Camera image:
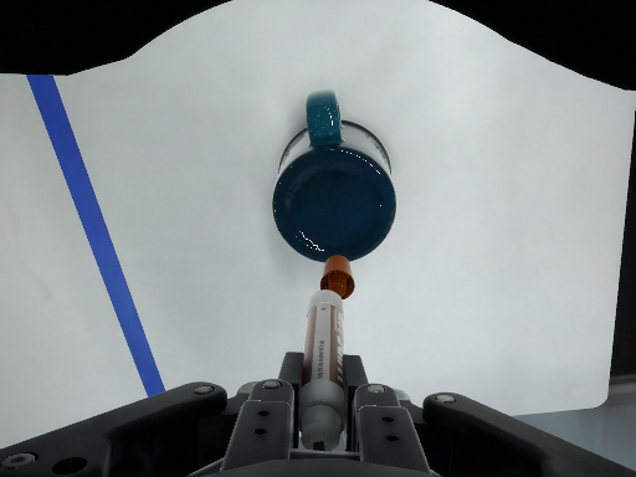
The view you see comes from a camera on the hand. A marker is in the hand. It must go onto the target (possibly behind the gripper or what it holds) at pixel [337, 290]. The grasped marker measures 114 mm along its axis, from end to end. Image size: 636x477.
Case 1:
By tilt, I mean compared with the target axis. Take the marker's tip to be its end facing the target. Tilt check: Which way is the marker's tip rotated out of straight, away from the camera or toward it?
The tip is rotated 8° away from the camera.
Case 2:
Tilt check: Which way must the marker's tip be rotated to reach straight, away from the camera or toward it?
The tip must be rotated 8° toward the camera.
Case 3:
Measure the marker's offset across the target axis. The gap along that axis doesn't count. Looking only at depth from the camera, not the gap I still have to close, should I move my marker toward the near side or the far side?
Toward the near side.
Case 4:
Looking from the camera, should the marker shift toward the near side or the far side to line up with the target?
Near side
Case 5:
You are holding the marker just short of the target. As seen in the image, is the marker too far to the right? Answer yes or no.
No
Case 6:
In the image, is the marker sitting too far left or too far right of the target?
Left
